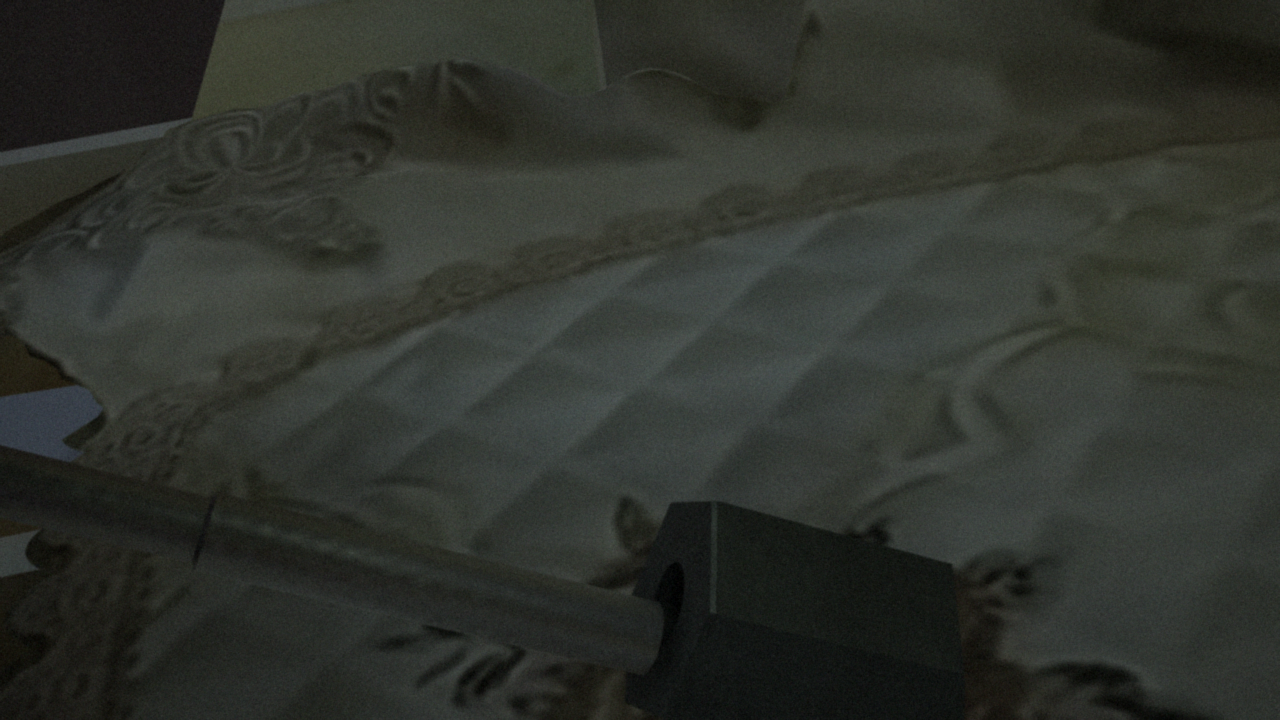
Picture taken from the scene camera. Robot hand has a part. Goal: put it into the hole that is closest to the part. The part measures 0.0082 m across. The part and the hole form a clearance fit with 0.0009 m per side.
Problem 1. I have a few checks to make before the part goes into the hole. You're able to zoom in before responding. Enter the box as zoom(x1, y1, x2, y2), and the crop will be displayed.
zoom(380, 340, 760, 720)
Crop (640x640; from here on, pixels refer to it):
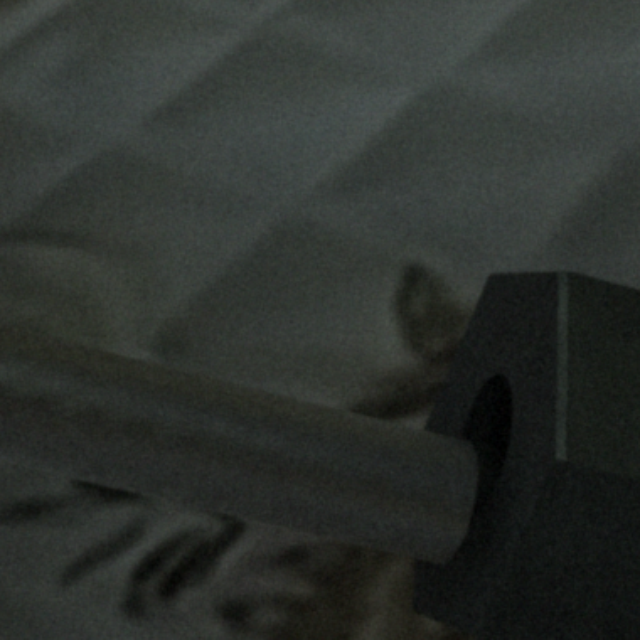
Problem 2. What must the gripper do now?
Shift the part 4 mm toward the top of the picture and 4 mm further from the camera. Then slide it straight in.
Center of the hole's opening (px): (483, 445)
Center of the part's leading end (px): (453, 502)
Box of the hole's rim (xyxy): [455, 374, 512, 517]
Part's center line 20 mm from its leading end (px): (168, 433)
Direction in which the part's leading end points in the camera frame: [0.92, 0.28, 0.28]
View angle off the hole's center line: 71°
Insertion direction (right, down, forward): [0.92, 0.27, 0.27]
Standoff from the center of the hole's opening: 3 mm
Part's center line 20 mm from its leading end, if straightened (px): (167, 434)
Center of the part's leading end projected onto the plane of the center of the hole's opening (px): (489, 510)
